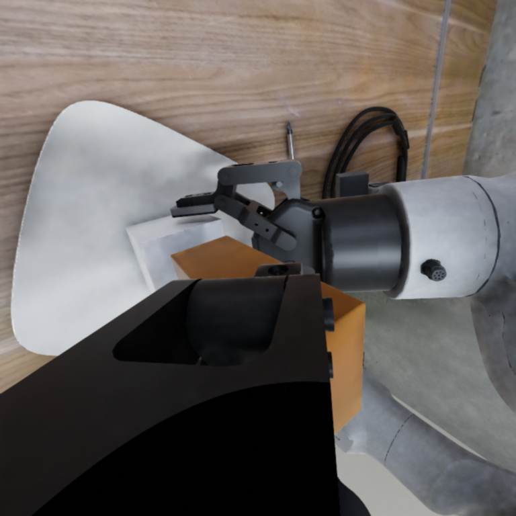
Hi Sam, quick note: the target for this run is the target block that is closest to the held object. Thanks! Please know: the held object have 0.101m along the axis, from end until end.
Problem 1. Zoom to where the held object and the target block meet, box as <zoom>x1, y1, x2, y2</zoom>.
<zoom>60, 170, 300, 410</zoom>
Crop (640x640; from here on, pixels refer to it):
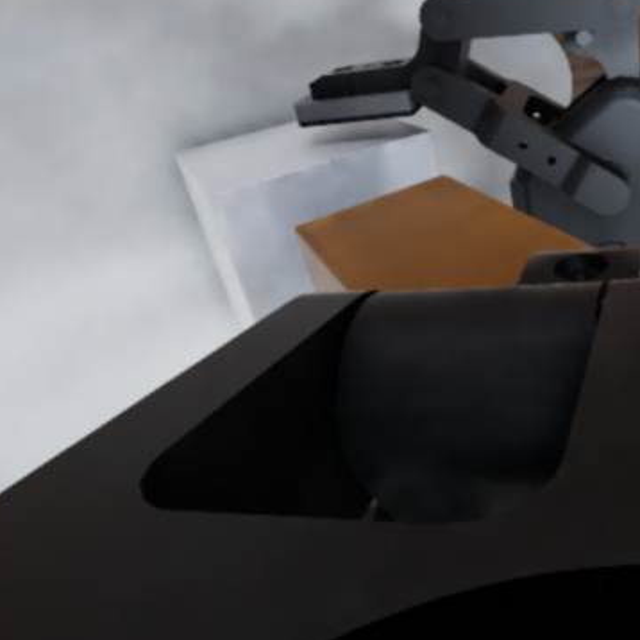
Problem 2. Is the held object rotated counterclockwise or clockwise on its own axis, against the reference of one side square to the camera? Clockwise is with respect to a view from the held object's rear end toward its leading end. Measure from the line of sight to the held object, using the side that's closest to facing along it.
Clockwise
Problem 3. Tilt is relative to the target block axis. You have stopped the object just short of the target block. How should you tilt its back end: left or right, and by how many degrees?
Right, 2°
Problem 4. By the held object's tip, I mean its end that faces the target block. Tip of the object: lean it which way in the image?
Left
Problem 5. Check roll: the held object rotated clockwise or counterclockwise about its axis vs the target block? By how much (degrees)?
1° counterclockwise
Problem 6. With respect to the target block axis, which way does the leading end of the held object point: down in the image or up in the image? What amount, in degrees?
0°
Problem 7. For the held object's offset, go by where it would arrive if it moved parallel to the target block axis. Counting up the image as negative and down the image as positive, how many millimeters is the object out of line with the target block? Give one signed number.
-5 mm
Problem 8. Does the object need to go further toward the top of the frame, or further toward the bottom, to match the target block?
Further toward the bottom
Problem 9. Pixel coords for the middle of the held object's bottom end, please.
(400,298)
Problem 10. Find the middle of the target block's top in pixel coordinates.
(357,261)
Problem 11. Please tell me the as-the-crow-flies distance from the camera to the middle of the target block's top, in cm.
20.2 cm
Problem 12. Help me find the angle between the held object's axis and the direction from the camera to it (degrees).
32
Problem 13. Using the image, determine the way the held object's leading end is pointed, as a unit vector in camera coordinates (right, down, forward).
[-0.54, -0.29, 0.79]
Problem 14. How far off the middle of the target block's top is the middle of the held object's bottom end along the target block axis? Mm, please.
42 mm
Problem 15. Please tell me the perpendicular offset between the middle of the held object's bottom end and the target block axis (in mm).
6
